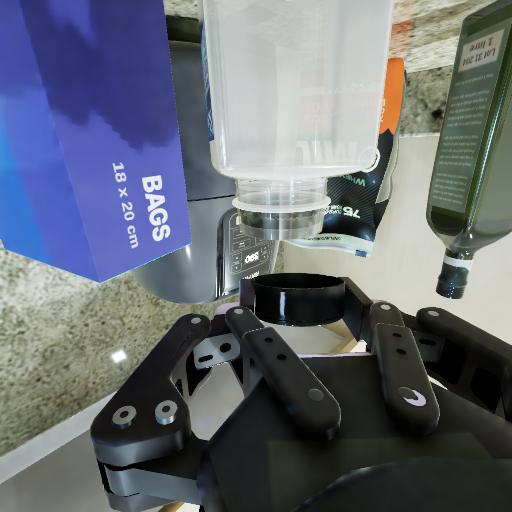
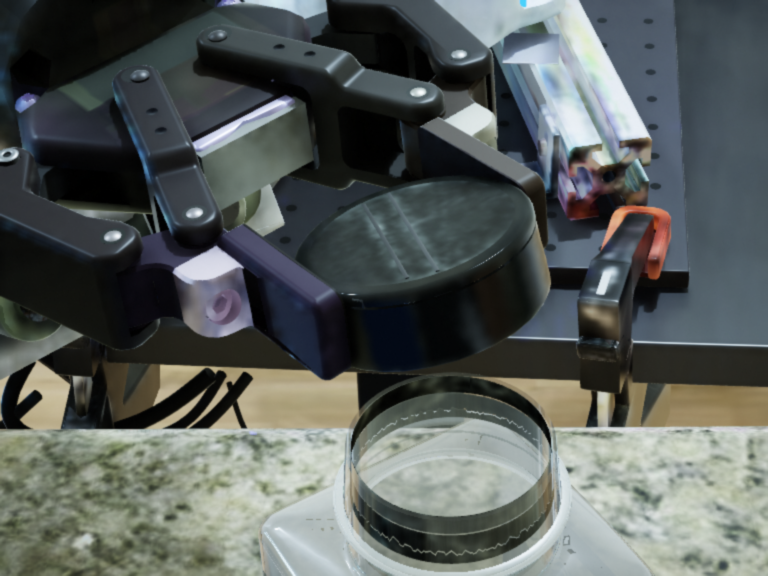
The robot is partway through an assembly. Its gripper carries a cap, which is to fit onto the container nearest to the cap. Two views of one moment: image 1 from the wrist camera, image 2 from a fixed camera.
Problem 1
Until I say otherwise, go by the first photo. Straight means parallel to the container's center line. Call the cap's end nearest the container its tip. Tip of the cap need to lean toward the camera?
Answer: Yes
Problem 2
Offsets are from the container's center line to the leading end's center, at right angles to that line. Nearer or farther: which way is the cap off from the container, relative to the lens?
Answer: Nearer
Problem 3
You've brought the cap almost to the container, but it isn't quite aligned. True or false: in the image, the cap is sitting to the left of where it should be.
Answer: False
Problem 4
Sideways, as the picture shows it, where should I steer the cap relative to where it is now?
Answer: Further left
